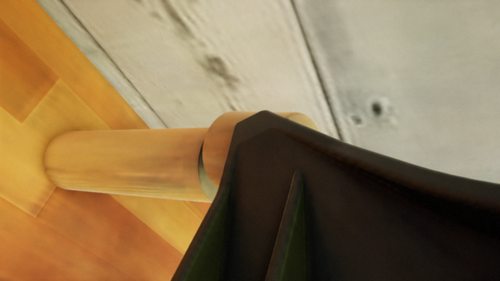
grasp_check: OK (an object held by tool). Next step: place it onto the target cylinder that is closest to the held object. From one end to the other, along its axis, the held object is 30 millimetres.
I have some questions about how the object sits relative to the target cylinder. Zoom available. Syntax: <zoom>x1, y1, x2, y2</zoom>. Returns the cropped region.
<zoom>120, 70, 290, 240</zoom>
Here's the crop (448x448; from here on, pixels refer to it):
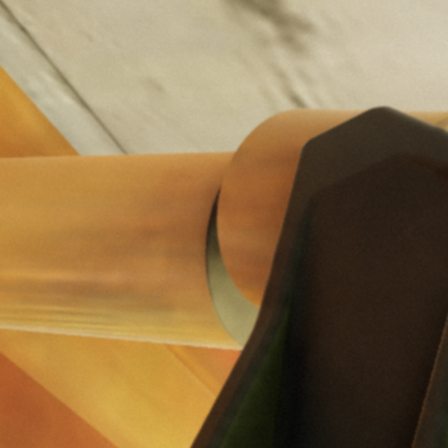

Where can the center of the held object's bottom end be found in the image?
(301, 213)

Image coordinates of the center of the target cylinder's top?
(267, 250)

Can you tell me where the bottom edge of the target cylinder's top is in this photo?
(265, 352)

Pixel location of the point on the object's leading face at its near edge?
(217, 206)

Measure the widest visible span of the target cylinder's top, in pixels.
201 px

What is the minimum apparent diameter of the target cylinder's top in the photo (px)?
111 px

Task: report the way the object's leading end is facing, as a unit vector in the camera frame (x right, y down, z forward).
[-0.69, -0.07, 0.72]

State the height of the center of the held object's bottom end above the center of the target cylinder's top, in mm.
9.4 mm

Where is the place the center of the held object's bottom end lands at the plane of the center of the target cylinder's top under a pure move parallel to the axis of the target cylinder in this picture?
(245, 212)

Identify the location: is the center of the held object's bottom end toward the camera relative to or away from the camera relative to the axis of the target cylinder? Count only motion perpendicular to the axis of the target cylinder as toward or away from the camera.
toward

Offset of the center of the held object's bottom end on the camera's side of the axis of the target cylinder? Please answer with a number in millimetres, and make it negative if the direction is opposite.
6.0

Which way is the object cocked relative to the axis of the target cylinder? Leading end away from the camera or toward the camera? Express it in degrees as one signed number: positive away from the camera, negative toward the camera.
17

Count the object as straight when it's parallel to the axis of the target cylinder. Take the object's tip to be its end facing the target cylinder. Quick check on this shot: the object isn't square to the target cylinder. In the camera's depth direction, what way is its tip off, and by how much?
Away from the camera, 17°

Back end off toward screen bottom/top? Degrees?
Toward screen bottom, 5°

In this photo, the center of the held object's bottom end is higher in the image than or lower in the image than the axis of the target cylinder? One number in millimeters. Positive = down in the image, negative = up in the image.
-5.5

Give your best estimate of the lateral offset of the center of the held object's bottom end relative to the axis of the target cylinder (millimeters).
8.1 mm
